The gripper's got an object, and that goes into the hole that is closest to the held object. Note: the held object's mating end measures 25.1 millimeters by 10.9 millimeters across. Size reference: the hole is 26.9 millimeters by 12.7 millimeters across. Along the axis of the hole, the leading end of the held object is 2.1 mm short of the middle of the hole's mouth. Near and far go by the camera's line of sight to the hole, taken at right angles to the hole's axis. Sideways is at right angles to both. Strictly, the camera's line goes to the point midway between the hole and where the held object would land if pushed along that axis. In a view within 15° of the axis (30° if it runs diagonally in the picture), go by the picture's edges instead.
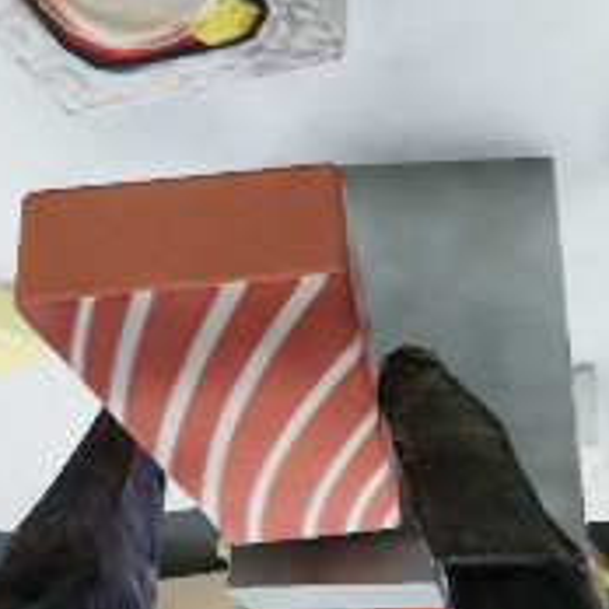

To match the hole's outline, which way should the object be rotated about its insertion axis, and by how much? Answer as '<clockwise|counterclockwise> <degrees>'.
clockwise 5
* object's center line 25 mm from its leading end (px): (287, 446)
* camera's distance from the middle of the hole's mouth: 14.5 cm
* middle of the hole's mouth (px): (378, 498)
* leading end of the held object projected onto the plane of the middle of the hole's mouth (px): (316, 505)
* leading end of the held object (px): (314, 501)
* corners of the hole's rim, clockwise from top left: (290, 461), (466, 456), (469, 538), (287, 542)
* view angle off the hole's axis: 17°

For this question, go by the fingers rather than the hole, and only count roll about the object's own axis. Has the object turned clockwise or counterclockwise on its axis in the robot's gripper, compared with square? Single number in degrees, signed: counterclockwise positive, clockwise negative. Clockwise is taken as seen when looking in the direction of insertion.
0

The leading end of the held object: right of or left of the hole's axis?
left
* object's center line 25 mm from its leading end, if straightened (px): (285, 445)
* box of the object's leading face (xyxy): [229, 458, 402, 546]
